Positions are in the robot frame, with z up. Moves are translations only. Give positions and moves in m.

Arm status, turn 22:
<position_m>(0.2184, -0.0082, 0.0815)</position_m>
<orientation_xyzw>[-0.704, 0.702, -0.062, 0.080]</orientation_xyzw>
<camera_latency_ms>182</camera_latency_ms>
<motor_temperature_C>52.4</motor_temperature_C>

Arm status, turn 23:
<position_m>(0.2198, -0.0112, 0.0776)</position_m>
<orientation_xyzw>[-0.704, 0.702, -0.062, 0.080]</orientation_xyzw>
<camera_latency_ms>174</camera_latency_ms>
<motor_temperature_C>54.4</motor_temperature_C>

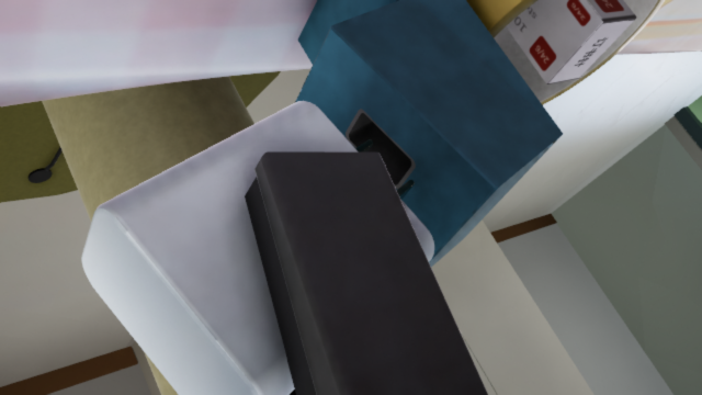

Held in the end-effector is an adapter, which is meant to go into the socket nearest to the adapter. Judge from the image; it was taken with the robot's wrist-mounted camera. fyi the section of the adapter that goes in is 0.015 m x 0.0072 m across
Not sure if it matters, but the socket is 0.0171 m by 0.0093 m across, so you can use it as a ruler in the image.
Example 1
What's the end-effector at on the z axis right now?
0.0776 m
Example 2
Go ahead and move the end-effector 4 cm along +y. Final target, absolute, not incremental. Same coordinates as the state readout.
(0.2198, 0.0288, 0.0776)
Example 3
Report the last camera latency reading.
174 ms
